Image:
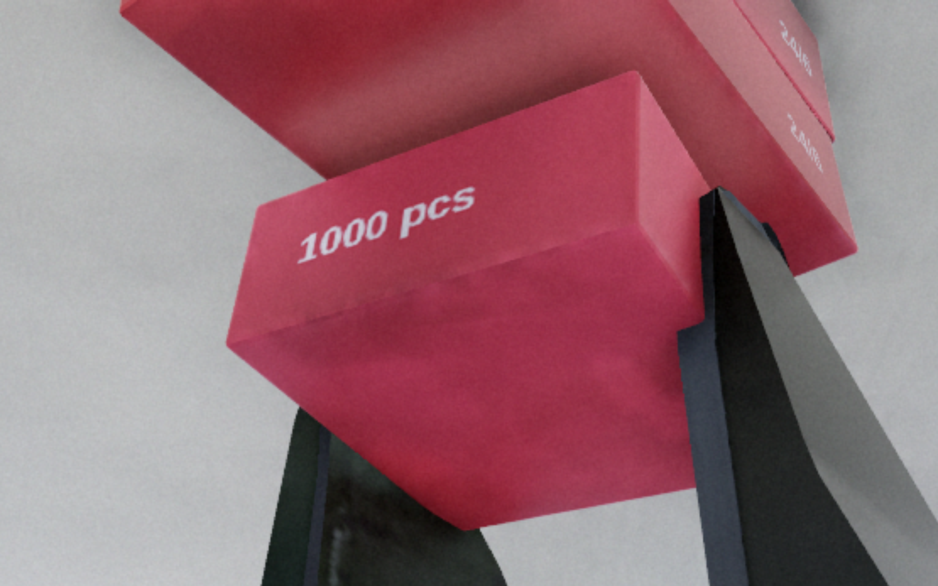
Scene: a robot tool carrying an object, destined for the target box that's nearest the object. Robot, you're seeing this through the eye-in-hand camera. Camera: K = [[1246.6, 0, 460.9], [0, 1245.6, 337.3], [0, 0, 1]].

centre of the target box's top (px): (529, 147)
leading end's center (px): (536, 268)
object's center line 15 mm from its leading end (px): (527, 396)
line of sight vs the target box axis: 47 deg
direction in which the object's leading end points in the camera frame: [0.09, -0.82, 0.56]
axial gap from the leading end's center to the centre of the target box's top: 8.0 mm
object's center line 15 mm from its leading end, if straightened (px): (540, 397)
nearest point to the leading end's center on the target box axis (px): (531, 211)
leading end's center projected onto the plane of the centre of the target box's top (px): (534, 205)
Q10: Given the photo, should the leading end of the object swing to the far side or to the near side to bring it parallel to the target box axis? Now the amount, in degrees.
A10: near side, 1 deg
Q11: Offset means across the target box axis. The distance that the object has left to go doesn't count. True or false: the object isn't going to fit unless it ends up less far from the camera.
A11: True
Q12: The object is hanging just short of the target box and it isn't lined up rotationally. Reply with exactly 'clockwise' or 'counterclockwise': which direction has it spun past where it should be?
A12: clockwise
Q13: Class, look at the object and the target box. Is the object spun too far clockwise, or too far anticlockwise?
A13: clockwise
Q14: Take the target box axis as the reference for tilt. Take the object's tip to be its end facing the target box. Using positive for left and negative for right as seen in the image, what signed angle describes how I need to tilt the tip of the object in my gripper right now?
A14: 5°
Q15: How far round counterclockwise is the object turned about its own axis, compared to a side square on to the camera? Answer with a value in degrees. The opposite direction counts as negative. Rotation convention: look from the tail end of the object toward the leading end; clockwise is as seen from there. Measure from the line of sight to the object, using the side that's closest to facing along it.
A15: 30
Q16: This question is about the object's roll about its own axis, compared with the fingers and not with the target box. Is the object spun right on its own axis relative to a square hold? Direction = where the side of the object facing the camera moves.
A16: yes
